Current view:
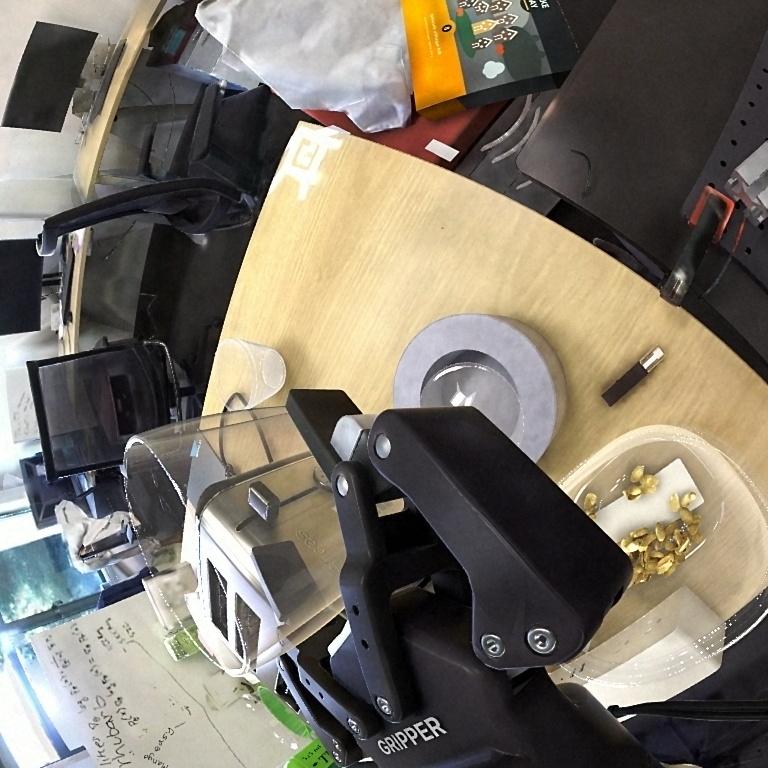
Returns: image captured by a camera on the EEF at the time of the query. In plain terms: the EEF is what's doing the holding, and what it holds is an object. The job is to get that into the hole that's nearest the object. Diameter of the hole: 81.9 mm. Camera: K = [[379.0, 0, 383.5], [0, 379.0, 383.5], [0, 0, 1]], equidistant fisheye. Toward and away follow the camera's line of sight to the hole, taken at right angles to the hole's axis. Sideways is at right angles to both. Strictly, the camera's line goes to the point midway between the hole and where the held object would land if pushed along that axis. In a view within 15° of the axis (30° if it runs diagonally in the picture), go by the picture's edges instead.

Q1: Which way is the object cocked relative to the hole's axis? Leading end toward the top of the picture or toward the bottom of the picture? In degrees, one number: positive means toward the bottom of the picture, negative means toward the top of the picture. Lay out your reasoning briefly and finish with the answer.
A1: Leading end at (468, 420)
50 mm back along its center line: (433, 439)
If it were straight, that would be at (434, 439)
The difference has a component of 1.0 px toward the top of the picture
At about 1.74 px/mm, that's 1.0 / 1.74 = 0.6 mm
Its tail end leans asin(0.6 / 50) = 1° that way, so its leading end points toward the bottom of the picture
=> 1
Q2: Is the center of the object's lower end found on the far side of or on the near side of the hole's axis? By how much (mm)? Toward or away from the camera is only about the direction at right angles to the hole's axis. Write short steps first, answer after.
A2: Leading end at (468, 420), hole at (467, 404)
Gap along the axis ≈ 23.5 mm
Pushed straight in, it lands at (481, 413)
Its miss has a component of 8.1 px to the near side
Scale that way ≈ 1.21 px/mm
Offset = 8.1 / 1.21 = 6.7 mm
=> Near side, 6.7 mm
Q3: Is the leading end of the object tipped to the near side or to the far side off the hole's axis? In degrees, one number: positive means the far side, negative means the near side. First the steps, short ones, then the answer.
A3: If it were straight, the object would be seen about 26° from end-on
It's seen about 27° from end-on
Its tail end leans 27 - 26 = 1° to the far side, so its leading end points to the near side
=> -1
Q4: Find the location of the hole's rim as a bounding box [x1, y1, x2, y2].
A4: [420, 349, 519, 456]
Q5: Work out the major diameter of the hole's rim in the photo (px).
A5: 108 px
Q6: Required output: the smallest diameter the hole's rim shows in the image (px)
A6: 98 px
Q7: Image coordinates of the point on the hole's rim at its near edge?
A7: (512, 379)
